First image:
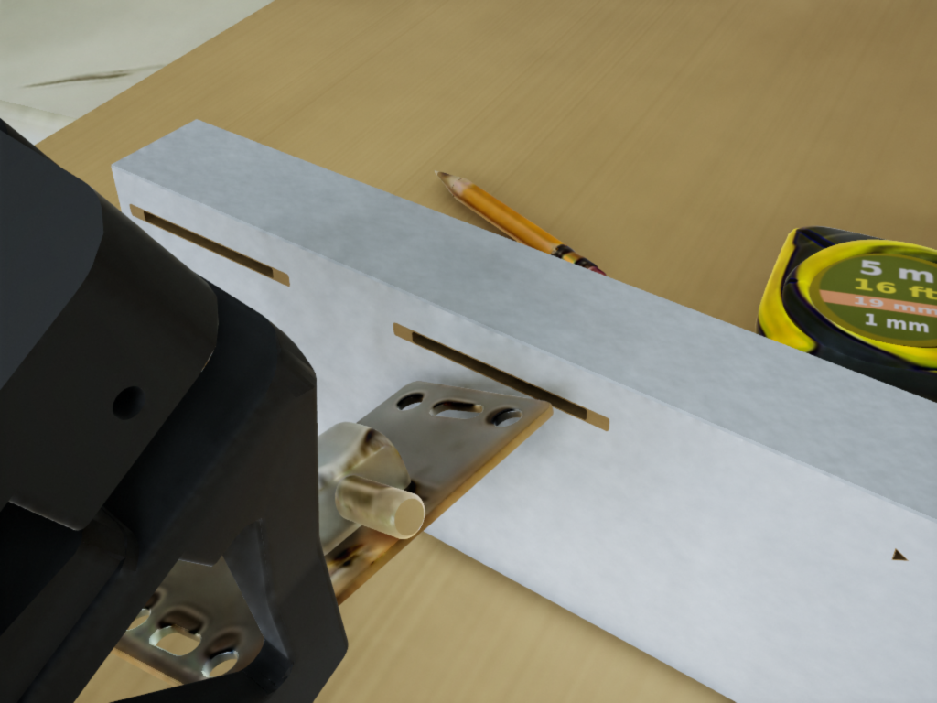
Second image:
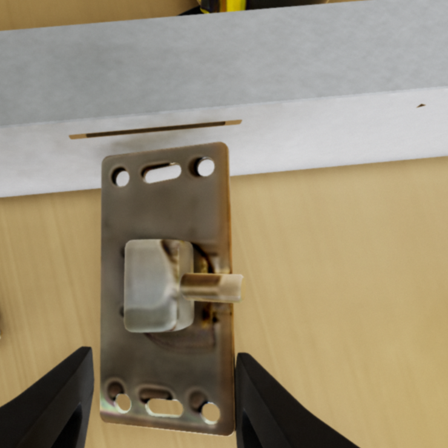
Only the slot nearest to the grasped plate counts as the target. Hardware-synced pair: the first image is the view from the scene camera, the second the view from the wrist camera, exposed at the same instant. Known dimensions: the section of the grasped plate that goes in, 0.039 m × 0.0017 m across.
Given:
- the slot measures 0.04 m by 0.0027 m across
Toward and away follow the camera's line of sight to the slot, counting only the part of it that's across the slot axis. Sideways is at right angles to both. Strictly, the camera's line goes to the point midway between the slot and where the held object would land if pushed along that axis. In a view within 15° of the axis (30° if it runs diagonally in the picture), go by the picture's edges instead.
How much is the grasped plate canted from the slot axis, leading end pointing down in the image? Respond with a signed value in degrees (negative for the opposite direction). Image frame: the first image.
3
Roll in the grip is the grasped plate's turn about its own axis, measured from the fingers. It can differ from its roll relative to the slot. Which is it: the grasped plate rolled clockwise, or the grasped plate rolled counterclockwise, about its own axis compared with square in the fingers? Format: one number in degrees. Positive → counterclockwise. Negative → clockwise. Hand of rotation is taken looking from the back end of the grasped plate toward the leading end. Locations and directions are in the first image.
22
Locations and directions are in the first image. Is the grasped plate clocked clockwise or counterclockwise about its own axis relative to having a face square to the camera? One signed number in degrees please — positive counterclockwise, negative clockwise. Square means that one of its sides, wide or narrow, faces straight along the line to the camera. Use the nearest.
-31
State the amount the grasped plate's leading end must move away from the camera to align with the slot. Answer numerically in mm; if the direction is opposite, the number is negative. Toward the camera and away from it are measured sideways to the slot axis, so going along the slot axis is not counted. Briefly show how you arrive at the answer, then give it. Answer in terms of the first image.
The first image: leading end at (482, 392), slot at (495, 374)
The second image: leading end at (160, 148), slot at (155, 129)
Let g be the gap along the axis, d the offset away from the first image's camera, and s the offset downward in the first image
s ≈ 0.7 mm
In the first image it looks 4.1 mm out along the axis: 0.78 g + 0.63 d = 4.1
In the second image it looks 0.8 mm across the axis (right is positive): -0.57 d + 0.82 s = 0.8
Solving: g = 5.6 mm, d = -0.4 mm
=> 0.4
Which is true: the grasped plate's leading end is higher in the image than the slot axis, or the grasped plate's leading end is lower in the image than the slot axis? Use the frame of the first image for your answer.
Lower
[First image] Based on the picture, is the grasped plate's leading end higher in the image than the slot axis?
No
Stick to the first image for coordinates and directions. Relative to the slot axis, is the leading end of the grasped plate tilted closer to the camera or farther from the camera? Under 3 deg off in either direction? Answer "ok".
Closer
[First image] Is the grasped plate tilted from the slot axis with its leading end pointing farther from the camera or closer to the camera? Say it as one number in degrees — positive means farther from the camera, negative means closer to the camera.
-4
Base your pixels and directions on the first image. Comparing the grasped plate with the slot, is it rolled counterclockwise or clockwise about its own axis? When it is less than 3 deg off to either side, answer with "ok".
Counterclockwise
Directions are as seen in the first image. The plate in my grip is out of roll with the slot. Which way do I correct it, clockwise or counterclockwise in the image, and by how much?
Clockwise, by 23°.
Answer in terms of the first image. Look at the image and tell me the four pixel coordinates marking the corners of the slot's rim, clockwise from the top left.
(411, 331), (587, 409), (586, 420), (412, 341)
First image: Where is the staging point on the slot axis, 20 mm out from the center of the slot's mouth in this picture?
(431, 433)
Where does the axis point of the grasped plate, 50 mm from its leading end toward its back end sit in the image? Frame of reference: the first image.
(282, 555)
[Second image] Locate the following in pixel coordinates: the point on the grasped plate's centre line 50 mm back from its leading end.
(163, 326)
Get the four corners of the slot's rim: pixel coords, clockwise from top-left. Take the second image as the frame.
(85, 134), (225, 121), (224, 125), (86, 137)
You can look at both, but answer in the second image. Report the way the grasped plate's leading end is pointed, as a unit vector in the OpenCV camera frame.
[-0.01, -1.00, 0.09]
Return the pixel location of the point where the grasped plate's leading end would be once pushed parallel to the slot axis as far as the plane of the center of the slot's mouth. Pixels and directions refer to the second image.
(158, 129)
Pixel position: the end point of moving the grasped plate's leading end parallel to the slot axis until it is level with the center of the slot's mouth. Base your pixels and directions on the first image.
(499, 376)
